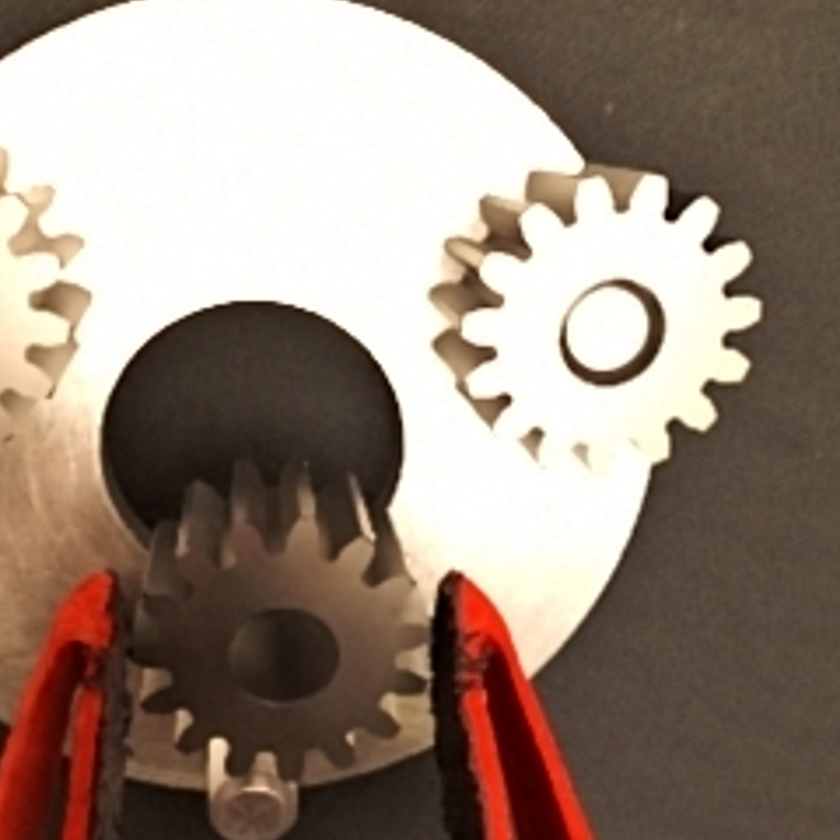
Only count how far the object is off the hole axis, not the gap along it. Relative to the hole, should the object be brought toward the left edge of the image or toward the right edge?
It should be brought toward the left edge.
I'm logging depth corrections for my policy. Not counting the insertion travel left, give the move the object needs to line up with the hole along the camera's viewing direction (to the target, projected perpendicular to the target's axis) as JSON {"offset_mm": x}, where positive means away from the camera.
{"offset_mm": -18}
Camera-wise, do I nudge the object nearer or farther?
nearer
